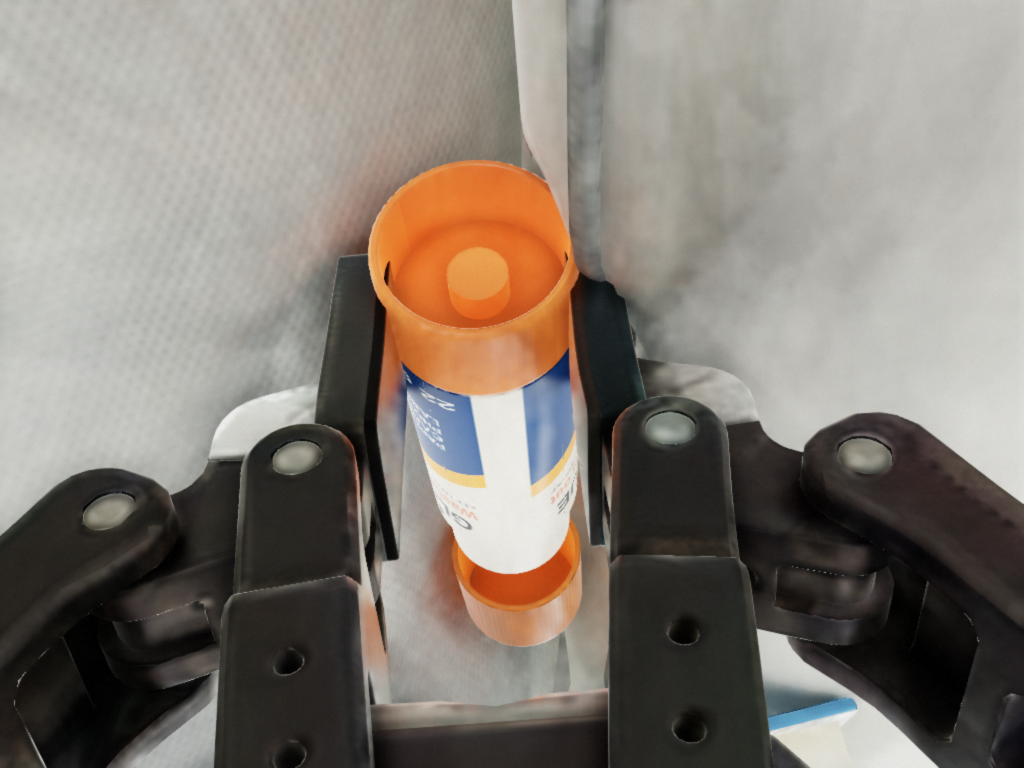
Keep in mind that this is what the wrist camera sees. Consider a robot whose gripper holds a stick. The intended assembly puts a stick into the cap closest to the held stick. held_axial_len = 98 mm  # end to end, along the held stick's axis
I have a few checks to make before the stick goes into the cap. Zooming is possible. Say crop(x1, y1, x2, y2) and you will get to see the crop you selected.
crop(270, 180, 800, 710)
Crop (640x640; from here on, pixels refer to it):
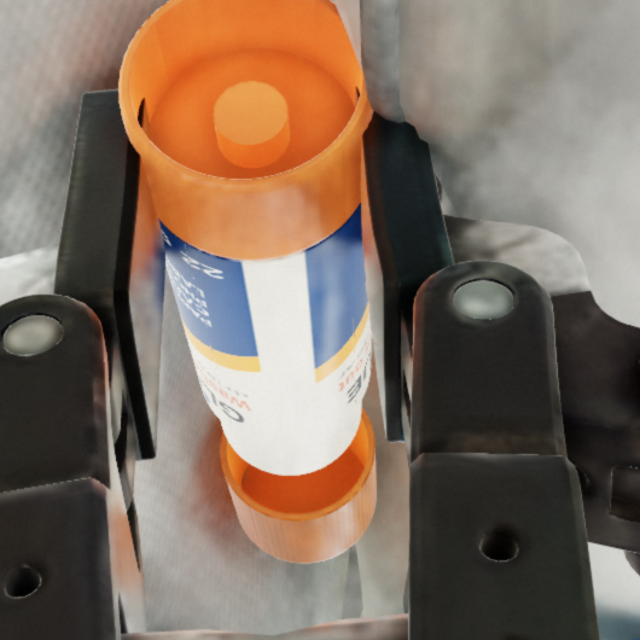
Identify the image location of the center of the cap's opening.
[297, 446]
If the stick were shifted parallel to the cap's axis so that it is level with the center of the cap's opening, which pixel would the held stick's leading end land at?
[295, 437]
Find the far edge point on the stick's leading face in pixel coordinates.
[279, 342]
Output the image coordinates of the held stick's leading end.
[290, 407]
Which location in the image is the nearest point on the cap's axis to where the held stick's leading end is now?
[292, 415]
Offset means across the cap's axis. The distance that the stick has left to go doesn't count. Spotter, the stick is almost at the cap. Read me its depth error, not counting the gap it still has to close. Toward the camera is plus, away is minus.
-1.6 mm
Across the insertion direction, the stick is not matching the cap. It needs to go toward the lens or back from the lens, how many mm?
Toward the lens, 1.6 mm.
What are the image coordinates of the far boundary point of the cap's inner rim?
[286, 382]
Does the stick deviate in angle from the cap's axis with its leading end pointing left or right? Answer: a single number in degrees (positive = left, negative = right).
0.6
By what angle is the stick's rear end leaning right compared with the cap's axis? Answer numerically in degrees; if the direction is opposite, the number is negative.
0.6
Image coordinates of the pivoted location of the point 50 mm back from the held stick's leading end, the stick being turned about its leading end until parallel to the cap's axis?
[264, 252]
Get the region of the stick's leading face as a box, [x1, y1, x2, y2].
[219, 341, 361, 475]
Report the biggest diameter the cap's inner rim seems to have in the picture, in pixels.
142 px
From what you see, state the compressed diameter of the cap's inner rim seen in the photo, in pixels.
131 px
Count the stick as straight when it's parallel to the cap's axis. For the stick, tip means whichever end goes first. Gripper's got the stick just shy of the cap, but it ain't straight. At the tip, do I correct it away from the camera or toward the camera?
Toward
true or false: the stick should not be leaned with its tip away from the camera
true
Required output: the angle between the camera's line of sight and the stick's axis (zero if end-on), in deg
20.4 degrees
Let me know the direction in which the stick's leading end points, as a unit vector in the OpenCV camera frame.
[0.05, 0.45, 0.89]
